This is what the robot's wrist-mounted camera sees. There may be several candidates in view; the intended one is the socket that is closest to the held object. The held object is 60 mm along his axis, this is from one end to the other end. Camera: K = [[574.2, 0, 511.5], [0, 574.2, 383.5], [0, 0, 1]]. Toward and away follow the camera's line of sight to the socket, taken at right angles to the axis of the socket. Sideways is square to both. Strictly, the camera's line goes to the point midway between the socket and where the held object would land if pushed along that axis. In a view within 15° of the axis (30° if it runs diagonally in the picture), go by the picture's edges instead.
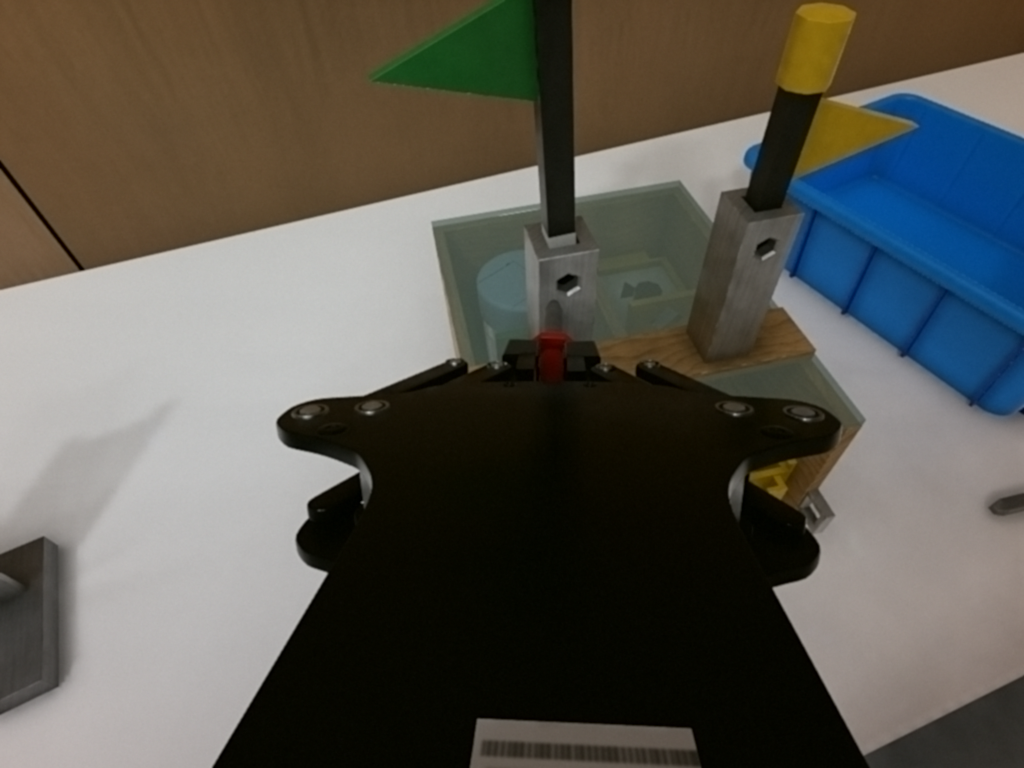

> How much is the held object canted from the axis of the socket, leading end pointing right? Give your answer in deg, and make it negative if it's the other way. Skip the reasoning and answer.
12
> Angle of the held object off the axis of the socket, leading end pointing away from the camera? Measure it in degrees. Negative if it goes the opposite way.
14
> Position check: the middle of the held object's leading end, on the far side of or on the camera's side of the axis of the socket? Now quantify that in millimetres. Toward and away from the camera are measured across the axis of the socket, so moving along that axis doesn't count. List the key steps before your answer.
Leading end at (553, 303), socket at (568, 284)
Gap along the axis ≈ 3.8 mm
Pushed straight in, it lands at (550, 295)
Its miss has a component of 3.5 px away from the camera
Scale that way ≈ 2.22 px/mm
Offset = 3.5 / 2.22 = 1.6 mm
Answer: Far side, 1.6 mm
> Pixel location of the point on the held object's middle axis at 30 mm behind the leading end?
(552, 360)
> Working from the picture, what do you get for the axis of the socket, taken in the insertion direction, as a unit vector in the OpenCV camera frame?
[-0.21, -0.74, 0.64]
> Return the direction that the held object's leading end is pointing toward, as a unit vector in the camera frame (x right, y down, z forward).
[0.07, -0.65, 0.75]
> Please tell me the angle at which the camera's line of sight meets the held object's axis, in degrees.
33°
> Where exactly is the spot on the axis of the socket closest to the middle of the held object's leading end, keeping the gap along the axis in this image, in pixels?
(571, 291)
